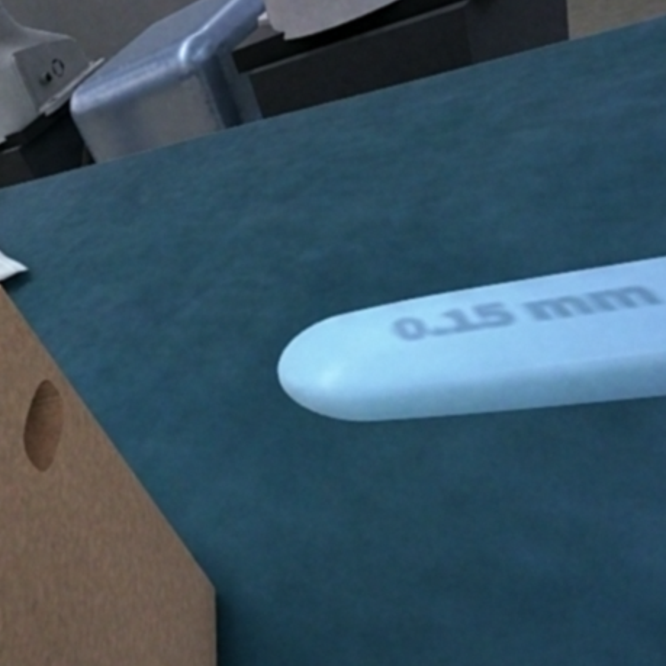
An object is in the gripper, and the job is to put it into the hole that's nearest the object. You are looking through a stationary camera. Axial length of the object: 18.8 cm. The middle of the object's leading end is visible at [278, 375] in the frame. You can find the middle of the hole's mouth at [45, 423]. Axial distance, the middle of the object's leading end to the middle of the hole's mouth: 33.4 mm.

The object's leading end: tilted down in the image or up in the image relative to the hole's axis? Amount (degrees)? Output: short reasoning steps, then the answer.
Leading end at [278, 375]
30 mm back along its center line: [621, 336]
If it were straight, that would be at [630, 297]
The difference has a component of 38.1 px down in the image
At about 11.03 px/mm, that's 38.1 / 11.03 = 3.5 mm
Its tail end leans asin(3.5 / 30) = 7° that way, so its leading end points up in the image
=> up, 7°

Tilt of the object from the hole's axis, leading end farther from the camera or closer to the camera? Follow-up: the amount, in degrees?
closer, 7°
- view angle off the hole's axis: 59°
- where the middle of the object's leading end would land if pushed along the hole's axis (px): [45, 426]
